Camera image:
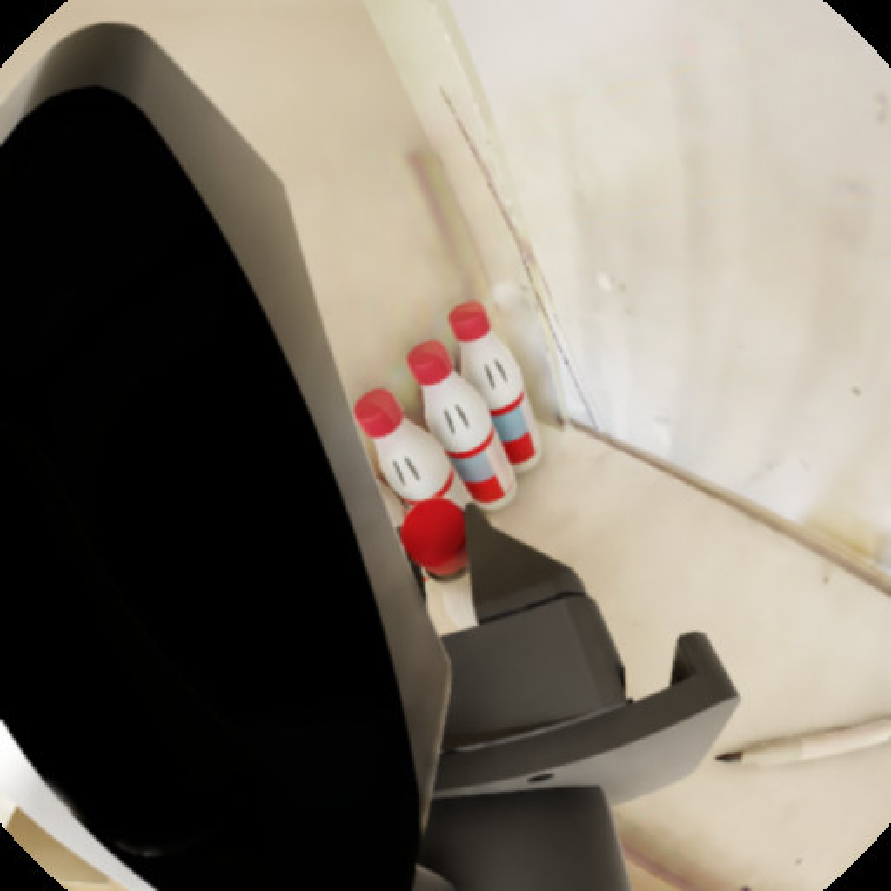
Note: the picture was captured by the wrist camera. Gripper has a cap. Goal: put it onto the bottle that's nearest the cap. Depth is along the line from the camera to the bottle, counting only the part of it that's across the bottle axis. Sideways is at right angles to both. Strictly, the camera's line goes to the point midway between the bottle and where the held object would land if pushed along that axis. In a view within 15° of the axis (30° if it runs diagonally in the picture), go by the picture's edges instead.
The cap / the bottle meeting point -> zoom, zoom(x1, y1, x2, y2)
zoom(350, 500, 530, 680)
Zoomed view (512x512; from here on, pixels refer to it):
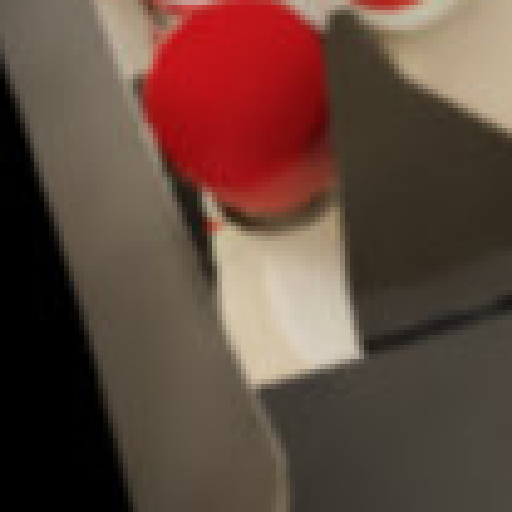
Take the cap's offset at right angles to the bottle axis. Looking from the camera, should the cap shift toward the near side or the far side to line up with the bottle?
Near side
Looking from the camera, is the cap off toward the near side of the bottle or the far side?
Far side
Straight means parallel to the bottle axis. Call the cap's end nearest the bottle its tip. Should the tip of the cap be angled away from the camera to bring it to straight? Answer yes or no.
no
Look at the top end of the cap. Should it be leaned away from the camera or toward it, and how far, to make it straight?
Away from the camera, 10 degrees
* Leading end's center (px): (267, 117)
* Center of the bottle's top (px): (280, 157)
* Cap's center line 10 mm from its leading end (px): (244, 95)
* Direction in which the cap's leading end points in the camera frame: [0.28, 0.47, 0.84]
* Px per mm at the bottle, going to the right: 7.8
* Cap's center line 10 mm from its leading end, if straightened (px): (239, 83)
